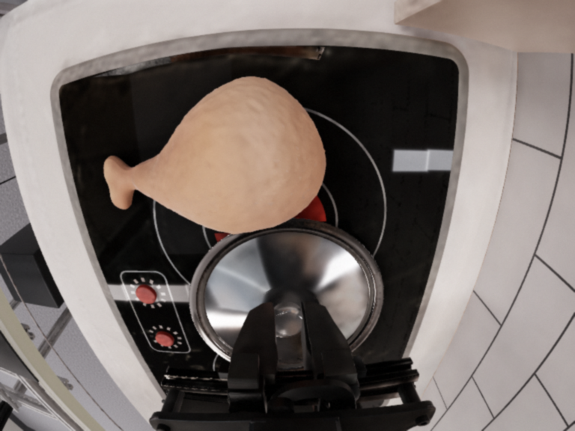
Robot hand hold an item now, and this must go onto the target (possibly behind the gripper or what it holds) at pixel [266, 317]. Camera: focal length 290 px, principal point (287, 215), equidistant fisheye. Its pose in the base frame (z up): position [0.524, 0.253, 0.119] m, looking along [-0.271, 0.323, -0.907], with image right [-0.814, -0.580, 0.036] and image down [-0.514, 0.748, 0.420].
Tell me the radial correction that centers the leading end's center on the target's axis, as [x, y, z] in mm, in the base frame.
[2.1, 17.1, 0.0]
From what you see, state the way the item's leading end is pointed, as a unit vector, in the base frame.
[-0.05, 0.10, -0.99]
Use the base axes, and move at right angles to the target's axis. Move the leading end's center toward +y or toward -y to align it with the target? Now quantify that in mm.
17.1 mm +y
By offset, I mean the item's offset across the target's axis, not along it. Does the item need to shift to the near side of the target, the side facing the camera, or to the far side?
far
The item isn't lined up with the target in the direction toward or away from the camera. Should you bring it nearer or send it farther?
Farther
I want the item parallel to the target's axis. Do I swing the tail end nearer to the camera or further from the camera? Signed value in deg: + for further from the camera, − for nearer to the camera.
6.0
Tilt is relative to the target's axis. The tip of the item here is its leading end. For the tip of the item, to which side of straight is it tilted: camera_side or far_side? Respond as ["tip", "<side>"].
["tip", "far_side"]
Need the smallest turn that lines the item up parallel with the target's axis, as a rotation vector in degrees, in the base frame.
[-5, -3, 0]
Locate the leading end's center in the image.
(287, 307)
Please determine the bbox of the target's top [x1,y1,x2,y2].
[56, 60, 460, 414]
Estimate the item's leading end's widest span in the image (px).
169
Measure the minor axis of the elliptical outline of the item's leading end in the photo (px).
135
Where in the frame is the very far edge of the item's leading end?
(286, 364)
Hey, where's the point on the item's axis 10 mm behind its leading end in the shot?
(288, 320)
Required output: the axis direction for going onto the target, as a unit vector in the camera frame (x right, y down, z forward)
[-0.04, -0.42, 0.91]
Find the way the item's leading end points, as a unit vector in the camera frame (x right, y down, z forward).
[-0.05, -0.32, 0.94]
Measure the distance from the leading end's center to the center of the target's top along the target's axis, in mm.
5.9
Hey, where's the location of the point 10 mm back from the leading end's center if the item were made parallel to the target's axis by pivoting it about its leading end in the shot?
(288, 321)
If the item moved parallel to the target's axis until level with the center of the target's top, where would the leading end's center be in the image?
(287, 300)
